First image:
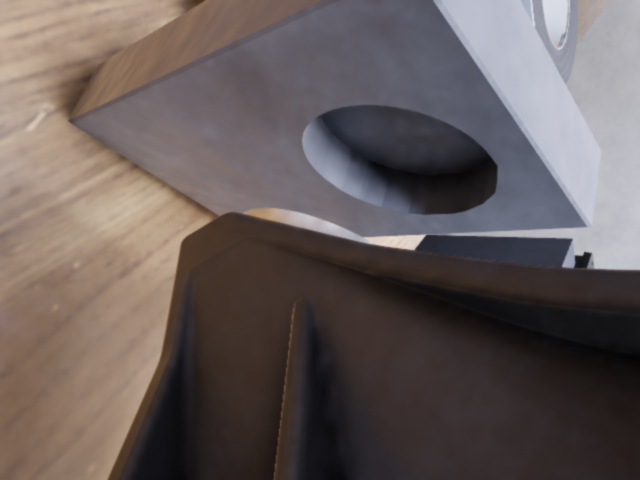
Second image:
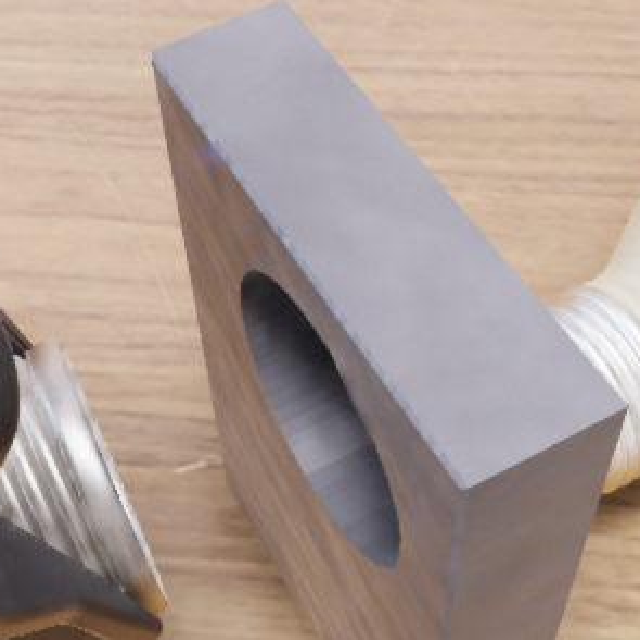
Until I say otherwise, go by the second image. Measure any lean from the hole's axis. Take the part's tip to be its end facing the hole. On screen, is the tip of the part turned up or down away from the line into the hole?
down
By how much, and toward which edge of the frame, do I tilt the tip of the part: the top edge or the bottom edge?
3° toward the top edge
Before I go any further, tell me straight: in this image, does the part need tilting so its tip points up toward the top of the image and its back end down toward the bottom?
Yes
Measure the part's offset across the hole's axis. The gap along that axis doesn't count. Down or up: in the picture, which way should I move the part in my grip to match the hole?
down
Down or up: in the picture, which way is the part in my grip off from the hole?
up
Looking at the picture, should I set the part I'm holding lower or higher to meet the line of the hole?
lower
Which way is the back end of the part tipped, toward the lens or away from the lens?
Away from the lens
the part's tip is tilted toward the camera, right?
yes
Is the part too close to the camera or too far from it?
Too far
